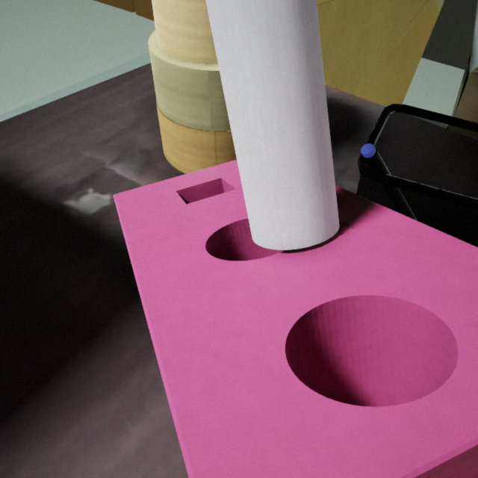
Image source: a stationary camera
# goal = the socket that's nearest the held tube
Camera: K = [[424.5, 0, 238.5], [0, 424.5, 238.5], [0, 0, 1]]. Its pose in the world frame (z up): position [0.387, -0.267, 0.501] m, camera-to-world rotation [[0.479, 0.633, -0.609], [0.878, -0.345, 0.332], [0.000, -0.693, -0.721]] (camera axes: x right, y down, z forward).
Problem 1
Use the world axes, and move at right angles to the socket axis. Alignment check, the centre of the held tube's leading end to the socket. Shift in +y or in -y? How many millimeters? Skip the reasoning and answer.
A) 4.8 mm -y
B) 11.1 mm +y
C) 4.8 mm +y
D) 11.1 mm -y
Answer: D

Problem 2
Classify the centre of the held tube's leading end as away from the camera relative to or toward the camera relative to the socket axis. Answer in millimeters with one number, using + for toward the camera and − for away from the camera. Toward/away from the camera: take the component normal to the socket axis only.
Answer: 3.2

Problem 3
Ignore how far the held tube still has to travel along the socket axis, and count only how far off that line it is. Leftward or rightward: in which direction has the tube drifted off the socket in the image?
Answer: Rightward

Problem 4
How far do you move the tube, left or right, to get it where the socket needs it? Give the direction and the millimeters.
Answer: 14.0 mm left

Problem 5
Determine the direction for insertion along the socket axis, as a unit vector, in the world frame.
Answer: [0.40, 0.00, -0.92]

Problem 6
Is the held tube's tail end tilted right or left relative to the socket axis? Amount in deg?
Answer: 0°

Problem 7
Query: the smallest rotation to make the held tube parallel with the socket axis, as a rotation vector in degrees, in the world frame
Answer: [1, 1, 0]

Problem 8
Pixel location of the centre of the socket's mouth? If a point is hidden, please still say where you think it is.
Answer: (253, 236)

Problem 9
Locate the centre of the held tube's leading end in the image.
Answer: (294, 229)

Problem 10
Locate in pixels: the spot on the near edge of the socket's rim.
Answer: (255, 259)

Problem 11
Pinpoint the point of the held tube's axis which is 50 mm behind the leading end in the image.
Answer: (271, 71)

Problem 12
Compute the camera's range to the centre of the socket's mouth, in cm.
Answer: 14.6 cm

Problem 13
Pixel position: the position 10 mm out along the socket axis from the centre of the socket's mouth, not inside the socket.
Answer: (248, 209)

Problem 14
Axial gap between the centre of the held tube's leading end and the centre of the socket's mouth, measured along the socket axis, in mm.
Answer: 1.2 mm

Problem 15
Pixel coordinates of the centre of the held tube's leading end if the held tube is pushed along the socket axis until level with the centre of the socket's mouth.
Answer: (295, 232)
